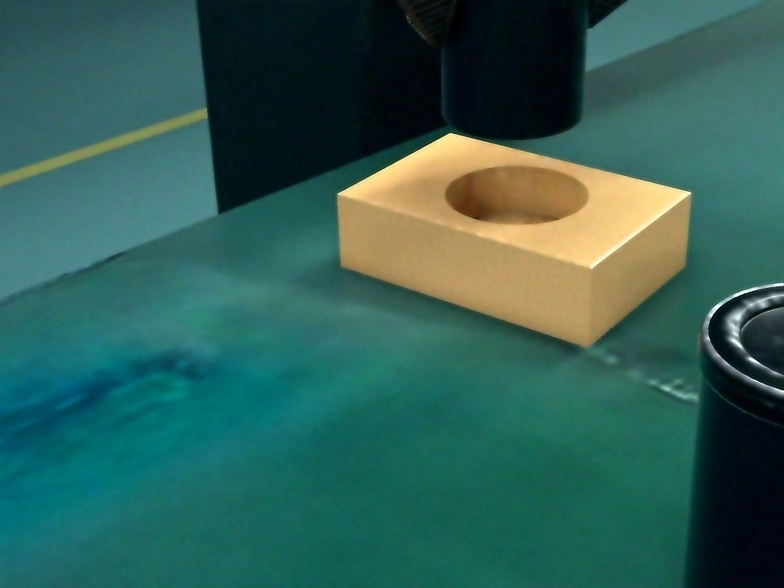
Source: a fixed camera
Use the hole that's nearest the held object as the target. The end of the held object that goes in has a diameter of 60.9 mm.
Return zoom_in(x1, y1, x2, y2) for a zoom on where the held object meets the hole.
zoom_in(350, 0, 680, 330)
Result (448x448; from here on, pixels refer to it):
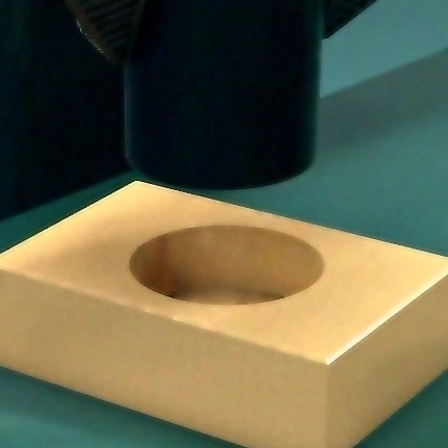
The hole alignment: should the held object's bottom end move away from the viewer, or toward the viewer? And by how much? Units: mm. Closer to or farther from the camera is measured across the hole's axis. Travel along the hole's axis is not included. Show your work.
Leading end at (221, 154), hole at (226, 263)
Gap along the axis ≈ 32.7 mm
Pushed straight in, it lands at (219, 248)
Its miss has a component of 14.6 px away from the viewer
Scale that way ≈ 1.26 px/mm
Offset = 14.6 / 1.26 = 11.6 mm
So: Toward, 11.6 mm
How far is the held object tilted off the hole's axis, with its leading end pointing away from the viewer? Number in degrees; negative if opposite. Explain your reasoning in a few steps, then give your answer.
If it were straight, the held object would be seen about 69° from end-on
It's seen about 69° from end-on
Its top leans 69 - 69 = 0°
So: 0
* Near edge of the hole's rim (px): (225, 305)
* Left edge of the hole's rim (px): (129, 262)
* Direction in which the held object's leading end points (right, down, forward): [0.03, 0.87, 0.48]
